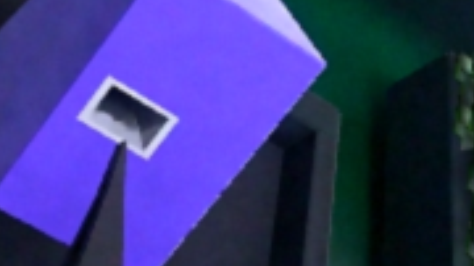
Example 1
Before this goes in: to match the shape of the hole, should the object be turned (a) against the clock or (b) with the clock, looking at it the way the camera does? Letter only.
a
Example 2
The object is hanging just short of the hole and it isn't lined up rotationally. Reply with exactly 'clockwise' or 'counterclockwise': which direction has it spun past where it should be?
clockwise
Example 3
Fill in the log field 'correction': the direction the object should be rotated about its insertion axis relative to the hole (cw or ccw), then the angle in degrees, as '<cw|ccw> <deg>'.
ccw 13
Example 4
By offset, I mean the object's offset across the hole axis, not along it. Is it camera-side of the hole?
Yes.
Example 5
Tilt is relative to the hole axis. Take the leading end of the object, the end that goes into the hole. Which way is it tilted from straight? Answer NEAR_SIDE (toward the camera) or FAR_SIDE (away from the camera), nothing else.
NEAR_SIDE
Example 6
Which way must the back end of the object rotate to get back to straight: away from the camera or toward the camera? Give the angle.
Toward the camera, 2°
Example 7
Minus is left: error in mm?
-1.7 mm
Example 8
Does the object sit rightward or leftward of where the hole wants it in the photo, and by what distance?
Leftward, 1.7 mm
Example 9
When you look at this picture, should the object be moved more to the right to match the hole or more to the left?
right
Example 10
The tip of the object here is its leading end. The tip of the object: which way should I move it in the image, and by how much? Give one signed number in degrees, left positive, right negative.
13°
